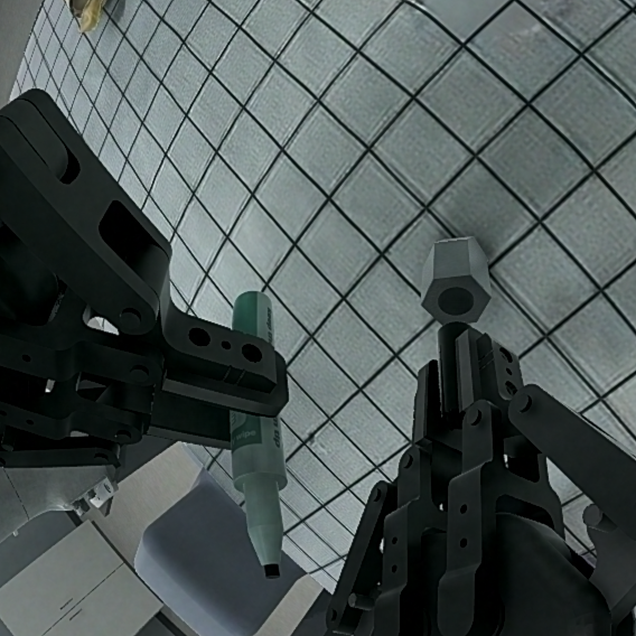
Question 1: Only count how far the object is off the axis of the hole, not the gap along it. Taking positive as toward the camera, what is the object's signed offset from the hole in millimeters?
+2 mm
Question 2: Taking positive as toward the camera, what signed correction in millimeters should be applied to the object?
-2 mm
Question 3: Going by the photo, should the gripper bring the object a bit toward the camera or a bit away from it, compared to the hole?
A bit away from the camera, 2 mm.
